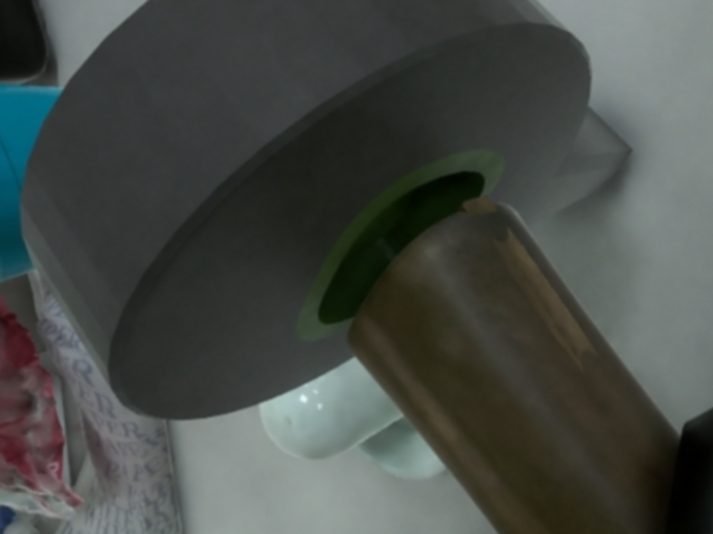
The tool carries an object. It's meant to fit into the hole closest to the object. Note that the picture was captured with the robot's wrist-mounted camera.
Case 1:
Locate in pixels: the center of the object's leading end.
(423, 269)

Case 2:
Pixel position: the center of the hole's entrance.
(403, 251)

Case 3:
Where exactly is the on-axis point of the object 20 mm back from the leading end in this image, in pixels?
(503, 370)

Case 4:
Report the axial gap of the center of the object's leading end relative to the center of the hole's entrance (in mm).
5

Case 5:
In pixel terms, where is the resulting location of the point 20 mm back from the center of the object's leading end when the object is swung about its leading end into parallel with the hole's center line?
(505, 368)

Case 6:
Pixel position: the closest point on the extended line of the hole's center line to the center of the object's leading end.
(423, 275)

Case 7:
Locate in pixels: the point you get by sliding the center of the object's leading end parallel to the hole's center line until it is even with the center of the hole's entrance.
(402, 244)

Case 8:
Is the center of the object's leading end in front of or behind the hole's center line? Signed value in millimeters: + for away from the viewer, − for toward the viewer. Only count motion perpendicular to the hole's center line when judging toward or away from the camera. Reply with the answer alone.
-3

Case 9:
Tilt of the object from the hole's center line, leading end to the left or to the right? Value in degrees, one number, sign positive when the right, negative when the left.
1

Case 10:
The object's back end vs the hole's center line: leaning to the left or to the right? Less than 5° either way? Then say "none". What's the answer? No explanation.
none

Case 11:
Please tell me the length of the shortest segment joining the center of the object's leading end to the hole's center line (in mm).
3
